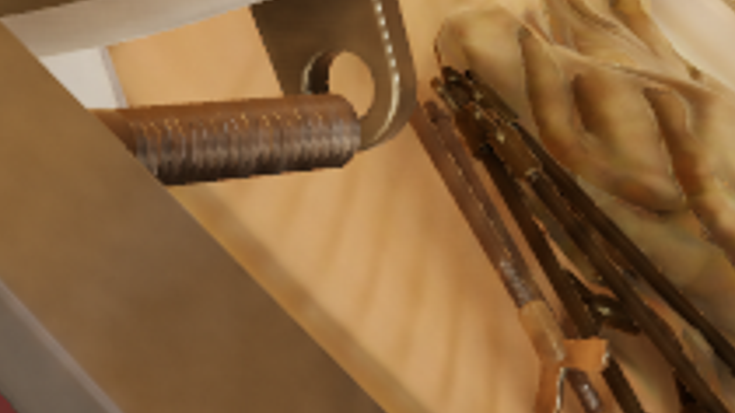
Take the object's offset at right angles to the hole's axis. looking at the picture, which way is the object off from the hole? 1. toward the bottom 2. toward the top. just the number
1

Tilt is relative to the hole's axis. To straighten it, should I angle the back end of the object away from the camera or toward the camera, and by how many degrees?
Toward the camera, 13 degrees

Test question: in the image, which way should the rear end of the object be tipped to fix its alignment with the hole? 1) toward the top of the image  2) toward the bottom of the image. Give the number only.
2

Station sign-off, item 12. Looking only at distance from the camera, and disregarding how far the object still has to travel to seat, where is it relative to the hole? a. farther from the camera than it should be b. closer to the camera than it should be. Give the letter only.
b

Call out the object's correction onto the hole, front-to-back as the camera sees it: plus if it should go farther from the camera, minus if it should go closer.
+5 mm
